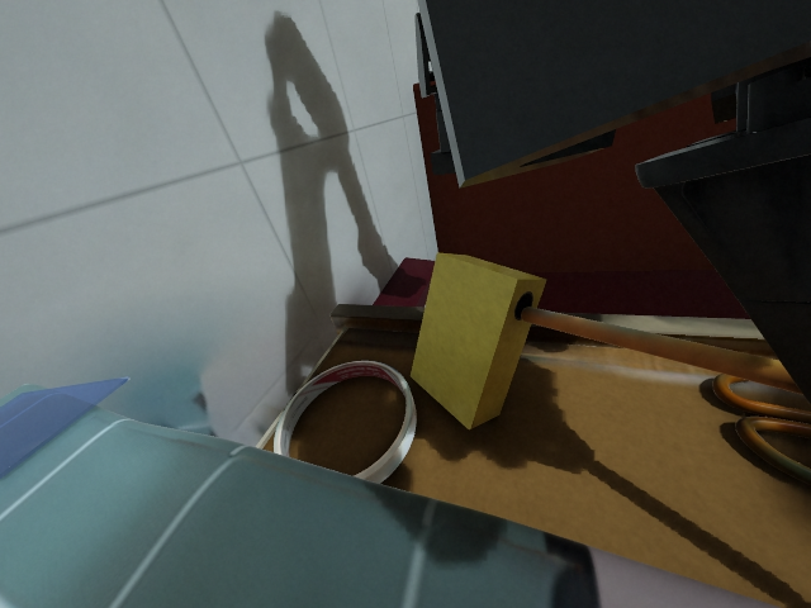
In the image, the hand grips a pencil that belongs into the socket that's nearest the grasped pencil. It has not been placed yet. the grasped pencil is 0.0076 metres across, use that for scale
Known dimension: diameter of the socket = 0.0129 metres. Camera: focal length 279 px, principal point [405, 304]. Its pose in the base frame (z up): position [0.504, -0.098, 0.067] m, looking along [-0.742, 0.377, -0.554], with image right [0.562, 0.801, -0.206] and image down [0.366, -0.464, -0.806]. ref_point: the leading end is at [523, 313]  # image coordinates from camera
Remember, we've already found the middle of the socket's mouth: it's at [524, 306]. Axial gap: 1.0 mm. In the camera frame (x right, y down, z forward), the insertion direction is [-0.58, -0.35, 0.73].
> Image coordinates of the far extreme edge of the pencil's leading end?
[527, 314]
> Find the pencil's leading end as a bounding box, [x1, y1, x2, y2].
[519, 306, 527, 320]
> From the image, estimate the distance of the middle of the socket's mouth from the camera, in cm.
14.6 cm
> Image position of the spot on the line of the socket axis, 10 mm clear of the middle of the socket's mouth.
[543, 314]
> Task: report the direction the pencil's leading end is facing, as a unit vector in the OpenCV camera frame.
[-0.62, -0.20, 0.76]
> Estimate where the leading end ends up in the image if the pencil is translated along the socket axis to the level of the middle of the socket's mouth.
[522, 312]
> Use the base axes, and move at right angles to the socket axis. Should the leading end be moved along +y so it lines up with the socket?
Yes
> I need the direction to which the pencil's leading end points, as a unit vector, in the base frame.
[-0.98, -0.12, -0.13]
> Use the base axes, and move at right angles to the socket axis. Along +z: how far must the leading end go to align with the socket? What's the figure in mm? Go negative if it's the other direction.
+3.2
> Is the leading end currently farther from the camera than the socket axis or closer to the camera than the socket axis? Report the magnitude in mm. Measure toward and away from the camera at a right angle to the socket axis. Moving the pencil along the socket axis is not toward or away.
1.2 mm farther
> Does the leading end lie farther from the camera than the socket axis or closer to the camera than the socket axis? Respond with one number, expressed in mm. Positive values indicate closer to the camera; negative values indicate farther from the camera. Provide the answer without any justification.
-1.2
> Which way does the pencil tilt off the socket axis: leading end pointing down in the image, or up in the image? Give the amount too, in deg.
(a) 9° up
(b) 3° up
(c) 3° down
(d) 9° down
d
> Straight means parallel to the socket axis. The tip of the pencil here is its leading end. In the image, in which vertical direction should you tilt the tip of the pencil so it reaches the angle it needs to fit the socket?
Up
